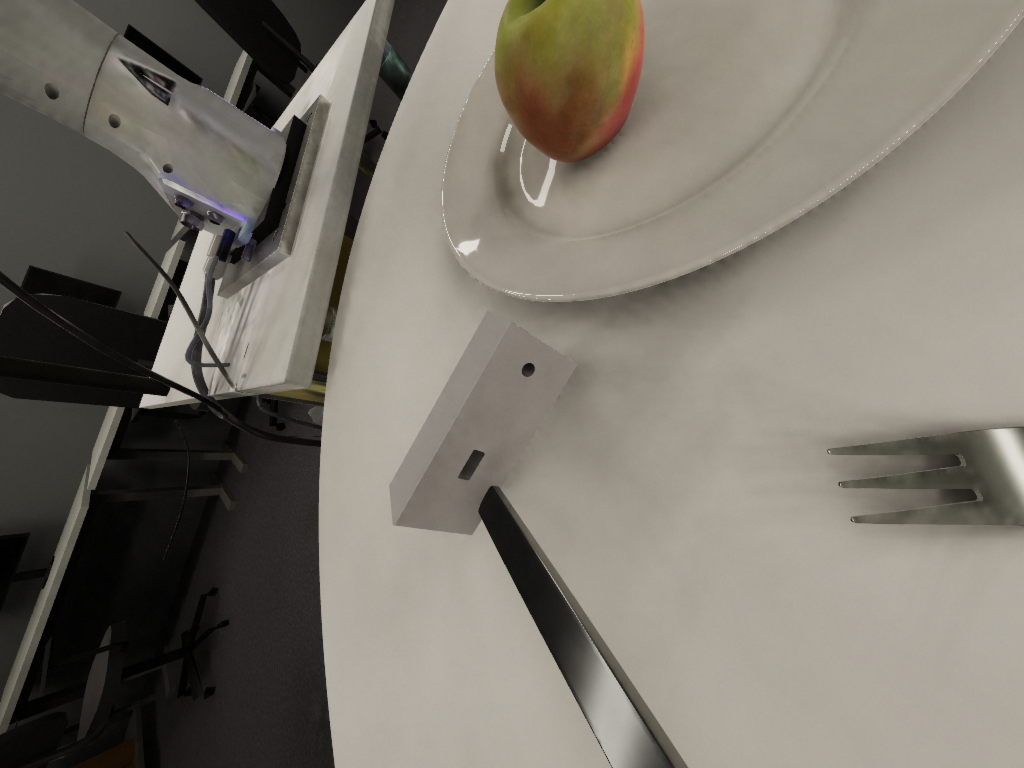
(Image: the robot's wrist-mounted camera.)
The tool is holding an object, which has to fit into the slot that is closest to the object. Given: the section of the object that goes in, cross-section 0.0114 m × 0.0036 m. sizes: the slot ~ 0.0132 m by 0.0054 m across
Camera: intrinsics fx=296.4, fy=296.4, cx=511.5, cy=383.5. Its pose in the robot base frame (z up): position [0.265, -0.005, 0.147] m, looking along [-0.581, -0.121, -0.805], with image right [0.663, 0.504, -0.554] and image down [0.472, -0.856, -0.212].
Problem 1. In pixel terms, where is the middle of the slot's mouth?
[471, 465]
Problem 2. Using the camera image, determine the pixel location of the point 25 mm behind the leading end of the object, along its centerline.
[524, 557]
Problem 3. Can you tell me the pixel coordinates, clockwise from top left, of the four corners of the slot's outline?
[474, 449], [485, 452], [468, 480], [457, 477]
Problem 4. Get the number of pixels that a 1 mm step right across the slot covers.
2.7
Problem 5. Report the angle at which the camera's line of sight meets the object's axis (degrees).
47
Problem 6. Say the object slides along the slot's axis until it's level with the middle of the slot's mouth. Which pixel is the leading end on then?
[473, 469]
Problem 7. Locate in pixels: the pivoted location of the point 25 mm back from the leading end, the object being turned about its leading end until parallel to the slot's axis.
[518, 560]
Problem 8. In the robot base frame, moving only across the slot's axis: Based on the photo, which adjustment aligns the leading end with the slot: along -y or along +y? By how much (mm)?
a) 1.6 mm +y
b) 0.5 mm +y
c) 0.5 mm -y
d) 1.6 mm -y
a
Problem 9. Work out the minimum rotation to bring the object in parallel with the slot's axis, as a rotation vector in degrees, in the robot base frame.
[1, -3, -2]
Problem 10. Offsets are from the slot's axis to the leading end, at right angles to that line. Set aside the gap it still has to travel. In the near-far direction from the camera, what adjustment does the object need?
Move it nearer the camera.
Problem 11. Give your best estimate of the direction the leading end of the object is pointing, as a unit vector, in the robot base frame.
[-0.94, -0.04, -0.33]
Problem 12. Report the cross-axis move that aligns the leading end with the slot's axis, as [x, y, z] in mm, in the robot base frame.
[-0.7, 1.6, 1.8]
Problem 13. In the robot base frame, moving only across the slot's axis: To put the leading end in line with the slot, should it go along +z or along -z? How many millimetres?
1.8 mm +z
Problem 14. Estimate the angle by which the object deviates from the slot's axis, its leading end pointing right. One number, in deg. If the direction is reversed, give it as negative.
-4
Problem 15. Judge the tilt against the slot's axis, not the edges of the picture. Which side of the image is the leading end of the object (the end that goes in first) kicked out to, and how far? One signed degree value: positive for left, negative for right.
4°
